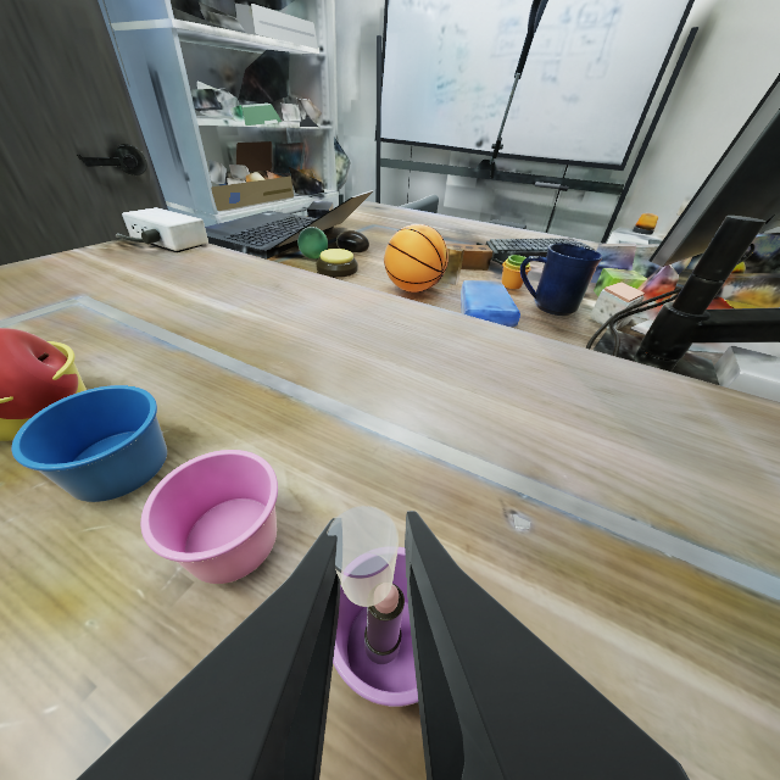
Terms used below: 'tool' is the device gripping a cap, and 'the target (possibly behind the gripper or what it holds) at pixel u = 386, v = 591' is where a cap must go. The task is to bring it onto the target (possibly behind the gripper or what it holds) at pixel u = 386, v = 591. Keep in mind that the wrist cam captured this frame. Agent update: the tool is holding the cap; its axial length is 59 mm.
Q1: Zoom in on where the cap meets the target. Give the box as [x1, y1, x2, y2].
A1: [320, 510, 450, 640]
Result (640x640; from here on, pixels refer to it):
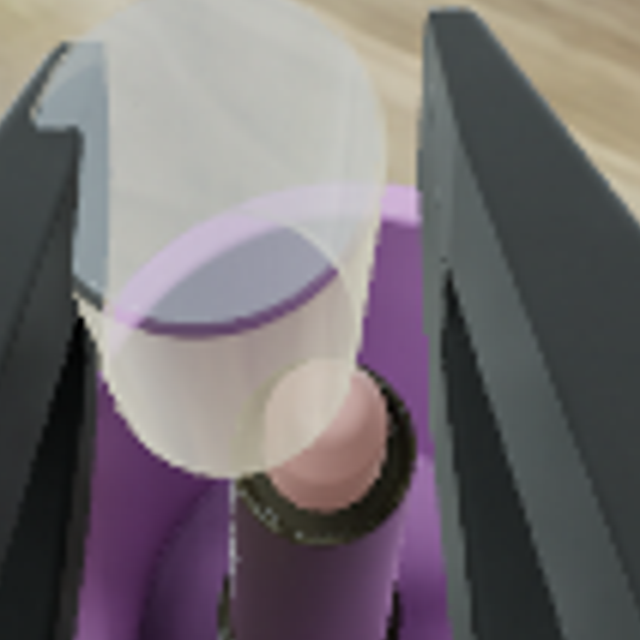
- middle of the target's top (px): (327, 400)
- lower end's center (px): (233, 340)
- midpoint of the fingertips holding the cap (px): (264, 103)
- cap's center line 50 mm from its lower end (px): (223, 183)
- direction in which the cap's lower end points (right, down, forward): [-0.04, 0.61, 0.79]
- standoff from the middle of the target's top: 6.6 mm
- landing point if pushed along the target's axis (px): (232, 374)
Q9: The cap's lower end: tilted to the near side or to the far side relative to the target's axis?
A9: far side
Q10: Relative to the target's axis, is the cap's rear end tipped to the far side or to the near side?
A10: near side
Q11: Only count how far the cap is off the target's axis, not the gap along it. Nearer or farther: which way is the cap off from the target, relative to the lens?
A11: Farther
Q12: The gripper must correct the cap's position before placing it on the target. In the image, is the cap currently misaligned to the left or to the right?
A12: To the left
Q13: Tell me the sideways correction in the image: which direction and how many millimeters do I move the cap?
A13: Right, 8.1 mm
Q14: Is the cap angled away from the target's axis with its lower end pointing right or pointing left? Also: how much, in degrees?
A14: 0 degrees
